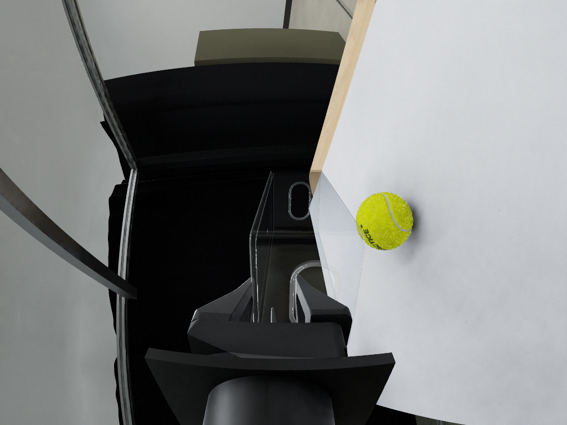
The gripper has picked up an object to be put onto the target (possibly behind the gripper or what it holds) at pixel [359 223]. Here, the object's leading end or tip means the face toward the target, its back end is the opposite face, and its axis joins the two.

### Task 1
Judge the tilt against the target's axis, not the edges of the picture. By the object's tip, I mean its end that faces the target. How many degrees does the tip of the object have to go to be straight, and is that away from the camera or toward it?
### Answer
9°, away from the camera

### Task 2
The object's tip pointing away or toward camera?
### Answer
toward

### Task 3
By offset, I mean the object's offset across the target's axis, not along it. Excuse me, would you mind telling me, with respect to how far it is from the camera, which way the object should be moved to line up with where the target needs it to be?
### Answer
Nearer the camera

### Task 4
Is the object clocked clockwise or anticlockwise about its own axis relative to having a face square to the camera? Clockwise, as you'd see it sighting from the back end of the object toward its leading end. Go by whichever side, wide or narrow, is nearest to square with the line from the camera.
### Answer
Clockwise

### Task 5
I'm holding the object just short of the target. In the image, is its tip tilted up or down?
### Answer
Down

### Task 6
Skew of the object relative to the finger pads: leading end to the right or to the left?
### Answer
Right

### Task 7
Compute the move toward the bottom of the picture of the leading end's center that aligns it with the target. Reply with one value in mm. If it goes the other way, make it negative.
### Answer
-6.2
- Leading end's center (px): (331, 232)
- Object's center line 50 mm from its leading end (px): (286, 231)
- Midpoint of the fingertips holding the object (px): (274, 283)
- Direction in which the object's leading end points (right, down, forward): [1.00, 0.02, -0.01]
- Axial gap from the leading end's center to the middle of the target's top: 30.0 mm
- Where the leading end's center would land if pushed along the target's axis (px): (356, 229)
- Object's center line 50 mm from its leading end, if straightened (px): (287, 237)
